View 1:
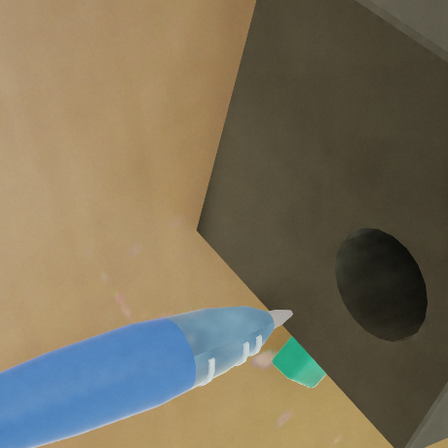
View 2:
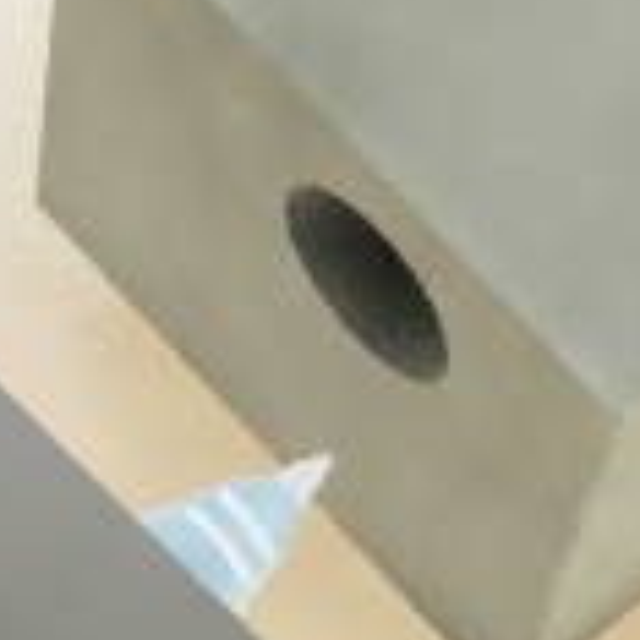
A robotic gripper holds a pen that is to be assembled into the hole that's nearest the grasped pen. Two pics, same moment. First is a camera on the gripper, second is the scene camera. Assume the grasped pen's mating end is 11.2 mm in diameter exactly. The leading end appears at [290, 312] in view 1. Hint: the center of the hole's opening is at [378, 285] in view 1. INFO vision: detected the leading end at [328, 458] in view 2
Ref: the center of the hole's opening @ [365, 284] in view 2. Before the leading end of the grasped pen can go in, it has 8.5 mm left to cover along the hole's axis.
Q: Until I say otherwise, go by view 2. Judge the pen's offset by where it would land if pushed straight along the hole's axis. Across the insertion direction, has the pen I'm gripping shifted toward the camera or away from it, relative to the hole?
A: It has shifted away from the camera.
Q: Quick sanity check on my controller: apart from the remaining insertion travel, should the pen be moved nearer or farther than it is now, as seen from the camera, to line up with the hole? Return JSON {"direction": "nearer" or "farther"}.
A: {"direction": "nearer"}
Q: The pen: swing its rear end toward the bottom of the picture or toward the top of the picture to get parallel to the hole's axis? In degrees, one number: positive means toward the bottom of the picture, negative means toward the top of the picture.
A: -1
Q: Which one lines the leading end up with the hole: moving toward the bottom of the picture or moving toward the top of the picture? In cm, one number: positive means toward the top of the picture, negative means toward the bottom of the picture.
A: +0.75
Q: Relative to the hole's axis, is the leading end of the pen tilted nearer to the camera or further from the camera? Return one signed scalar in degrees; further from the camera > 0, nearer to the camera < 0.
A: 0
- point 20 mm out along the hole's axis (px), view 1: [253, 329]
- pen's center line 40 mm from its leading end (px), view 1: [33, 403]
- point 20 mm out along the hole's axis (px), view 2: [134, 461]
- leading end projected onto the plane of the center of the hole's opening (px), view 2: [424, 384]
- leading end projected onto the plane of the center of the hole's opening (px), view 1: [339, 295]
